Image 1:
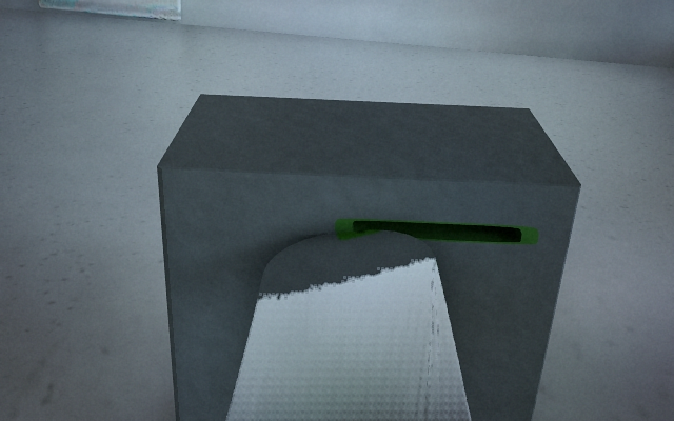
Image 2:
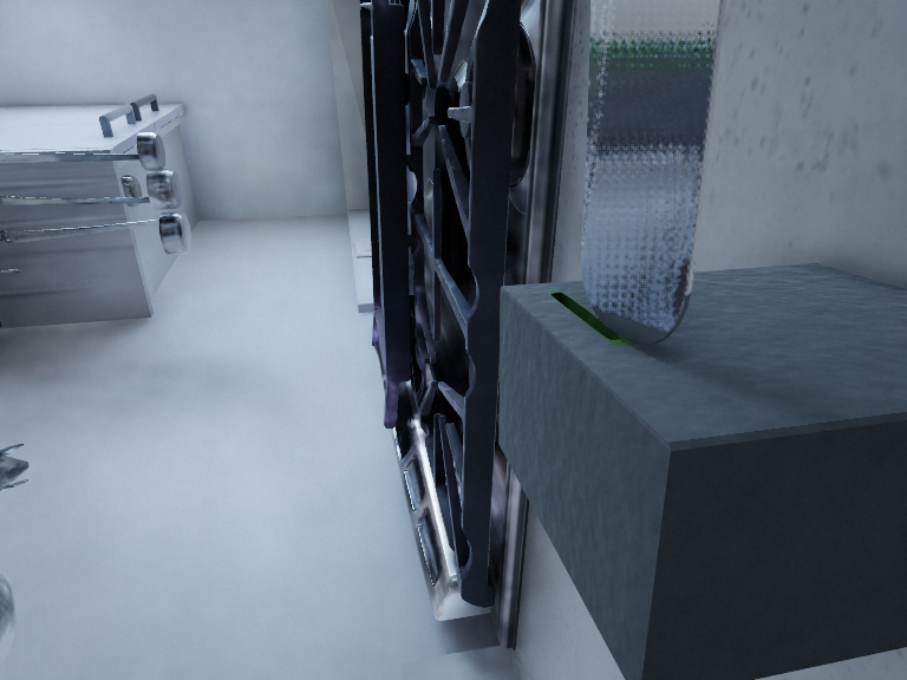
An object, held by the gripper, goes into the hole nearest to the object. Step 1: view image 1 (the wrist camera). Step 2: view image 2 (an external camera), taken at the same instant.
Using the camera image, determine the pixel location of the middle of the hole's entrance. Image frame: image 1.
(436, 231)
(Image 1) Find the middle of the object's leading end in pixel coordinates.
(349, 233)
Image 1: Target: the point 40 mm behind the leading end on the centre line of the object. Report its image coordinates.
(347, 375)
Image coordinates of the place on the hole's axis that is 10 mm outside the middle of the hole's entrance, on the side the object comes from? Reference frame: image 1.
(443, 260)
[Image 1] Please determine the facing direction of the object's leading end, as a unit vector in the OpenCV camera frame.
[0.02, -0.42, 0.91]
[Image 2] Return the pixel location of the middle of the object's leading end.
(623, 336)
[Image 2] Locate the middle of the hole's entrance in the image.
(582, 313)
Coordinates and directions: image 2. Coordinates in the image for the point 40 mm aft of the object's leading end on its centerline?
(641, 83)
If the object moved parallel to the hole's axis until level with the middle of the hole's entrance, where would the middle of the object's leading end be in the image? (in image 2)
(623, 339)
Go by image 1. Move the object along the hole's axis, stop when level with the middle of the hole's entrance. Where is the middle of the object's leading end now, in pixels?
(349, 232)
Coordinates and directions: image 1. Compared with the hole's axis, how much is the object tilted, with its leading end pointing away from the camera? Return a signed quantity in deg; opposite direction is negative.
1
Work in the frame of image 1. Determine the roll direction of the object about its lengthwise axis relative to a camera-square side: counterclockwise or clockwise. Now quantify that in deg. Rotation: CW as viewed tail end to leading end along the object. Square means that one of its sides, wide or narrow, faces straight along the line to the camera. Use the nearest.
Counterclockwise, 7°
